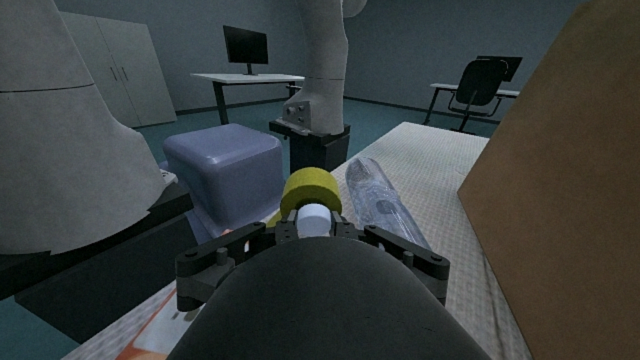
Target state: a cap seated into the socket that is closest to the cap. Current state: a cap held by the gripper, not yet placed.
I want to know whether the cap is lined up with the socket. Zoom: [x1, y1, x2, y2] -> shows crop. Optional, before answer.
[260, 150, 360, 250]
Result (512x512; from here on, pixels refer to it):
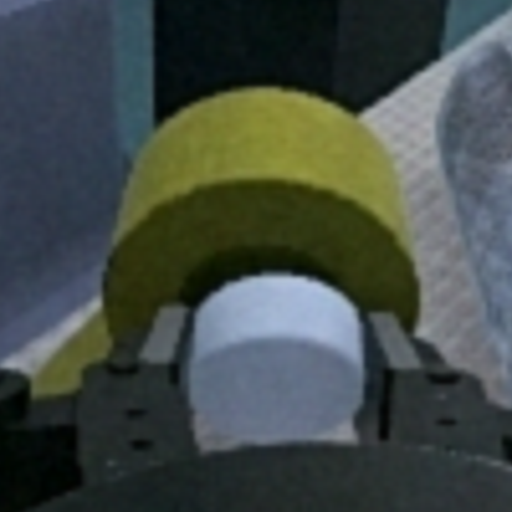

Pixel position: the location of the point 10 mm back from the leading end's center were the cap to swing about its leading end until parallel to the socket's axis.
(276, 367)

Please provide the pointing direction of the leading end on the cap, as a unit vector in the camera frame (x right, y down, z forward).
[-0.02, -0.63, 0.78]

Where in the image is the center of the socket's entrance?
(261, 310)

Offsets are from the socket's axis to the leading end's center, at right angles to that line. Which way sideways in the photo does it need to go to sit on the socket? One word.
left

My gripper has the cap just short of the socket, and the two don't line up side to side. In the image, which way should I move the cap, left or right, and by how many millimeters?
Left, 3.0 mm

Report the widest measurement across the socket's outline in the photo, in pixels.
168

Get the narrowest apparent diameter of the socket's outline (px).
128

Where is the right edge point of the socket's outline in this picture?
(345, 312)

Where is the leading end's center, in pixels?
(276, 329)

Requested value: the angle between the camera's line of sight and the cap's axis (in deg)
49

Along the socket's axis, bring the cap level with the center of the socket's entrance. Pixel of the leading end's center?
(277, 304)
